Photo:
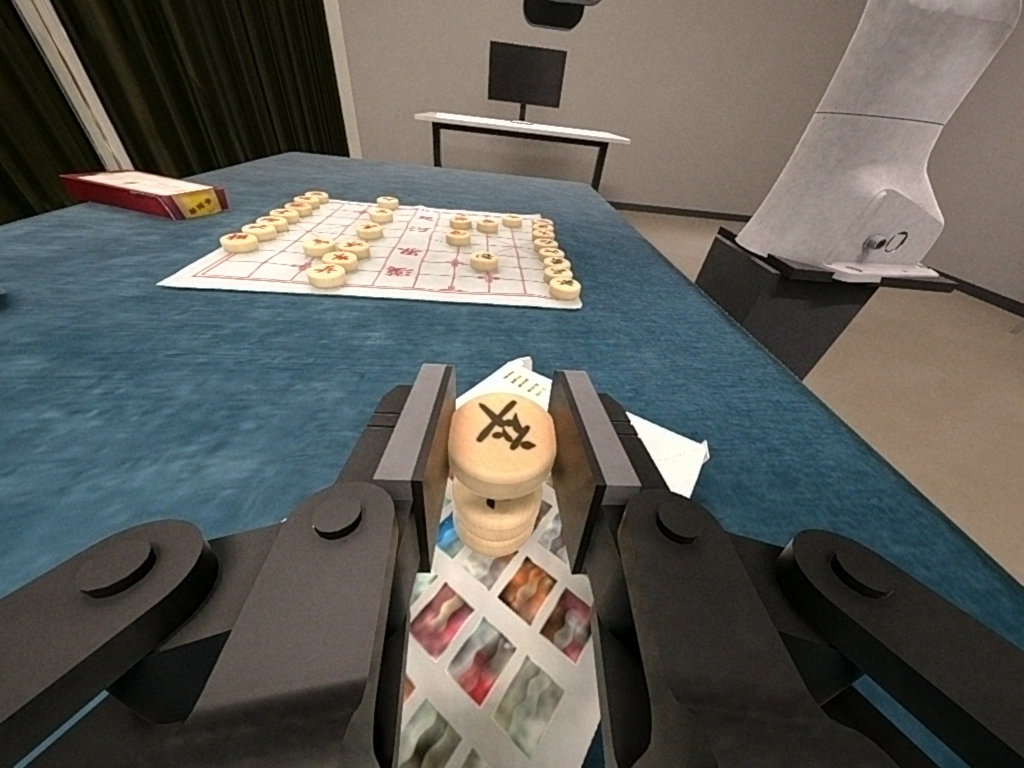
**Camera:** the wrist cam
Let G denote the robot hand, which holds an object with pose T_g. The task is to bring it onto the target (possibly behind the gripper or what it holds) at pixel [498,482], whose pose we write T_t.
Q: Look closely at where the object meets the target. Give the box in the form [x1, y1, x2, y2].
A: [380, 380, 580, 580]
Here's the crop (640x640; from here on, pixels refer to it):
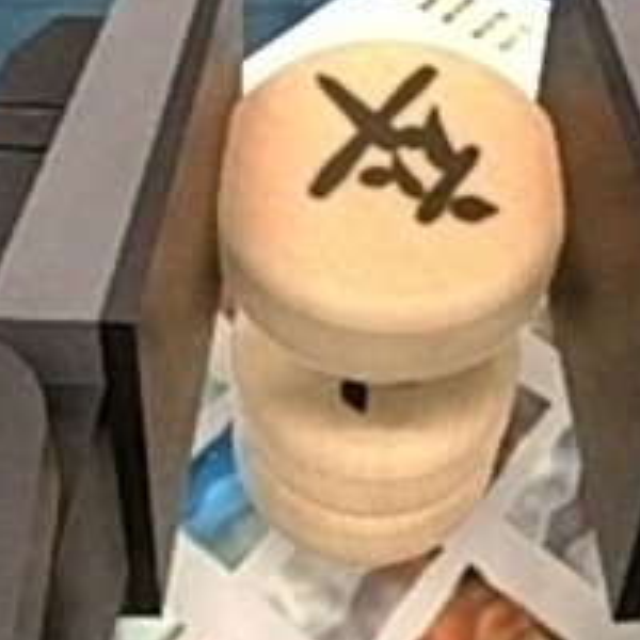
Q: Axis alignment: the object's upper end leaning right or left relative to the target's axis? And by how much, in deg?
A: 1° left
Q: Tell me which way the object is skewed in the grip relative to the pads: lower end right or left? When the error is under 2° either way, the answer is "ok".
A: ok
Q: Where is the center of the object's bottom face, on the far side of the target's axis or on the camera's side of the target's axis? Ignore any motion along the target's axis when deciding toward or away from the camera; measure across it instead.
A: camera's side
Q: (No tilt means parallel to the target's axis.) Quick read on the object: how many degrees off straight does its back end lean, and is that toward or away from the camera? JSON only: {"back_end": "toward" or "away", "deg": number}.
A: {"back_end": "toward", "deg": 4}
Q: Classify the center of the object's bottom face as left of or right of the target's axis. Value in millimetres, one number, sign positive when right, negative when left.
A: -0.3
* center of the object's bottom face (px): (386, 235)
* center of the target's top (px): (379, 326)
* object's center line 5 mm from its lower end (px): (390, 196)
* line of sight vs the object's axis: 35°
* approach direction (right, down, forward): [-0.10, 0.77, 0.63]
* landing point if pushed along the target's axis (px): (372, 354)
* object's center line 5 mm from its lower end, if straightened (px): (391, 192)
